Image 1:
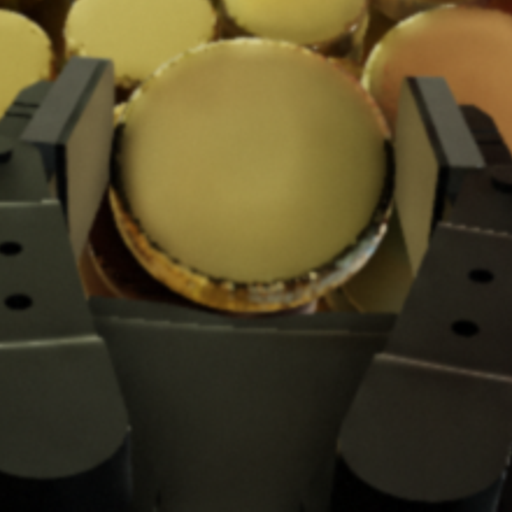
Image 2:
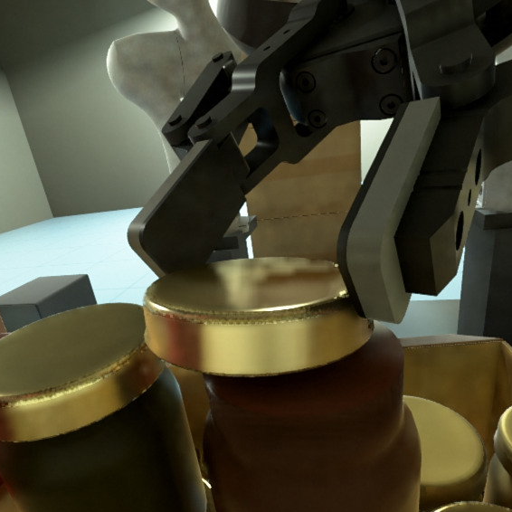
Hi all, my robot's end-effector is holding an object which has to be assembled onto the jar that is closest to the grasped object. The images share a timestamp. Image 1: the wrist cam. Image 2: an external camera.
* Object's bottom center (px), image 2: [256, 321]
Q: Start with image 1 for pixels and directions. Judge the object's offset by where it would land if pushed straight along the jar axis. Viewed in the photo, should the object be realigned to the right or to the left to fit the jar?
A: Left
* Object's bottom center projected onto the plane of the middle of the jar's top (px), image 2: [259, 339]
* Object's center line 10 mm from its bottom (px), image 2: [254, 280]
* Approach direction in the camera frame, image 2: [0.14, 0.92, 0.37]
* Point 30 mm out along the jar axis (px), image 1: [192, 96]
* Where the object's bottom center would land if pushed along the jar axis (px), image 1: [251, 192]
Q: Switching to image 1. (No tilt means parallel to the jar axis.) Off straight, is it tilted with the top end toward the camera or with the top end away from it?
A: Top toward
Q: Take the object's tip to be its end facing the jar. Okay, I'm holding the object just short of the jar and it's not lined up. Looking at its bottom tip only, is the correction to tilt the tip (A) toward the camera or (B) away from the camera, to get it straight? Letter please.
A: A
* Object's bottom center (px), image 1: [251, 179]
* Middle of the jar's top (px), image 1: [196, 191]
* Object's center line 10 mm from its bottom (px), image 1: [253, 156]
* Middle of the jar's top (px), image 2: [297, 347]
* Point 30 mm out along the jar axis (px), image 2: [284, 212]
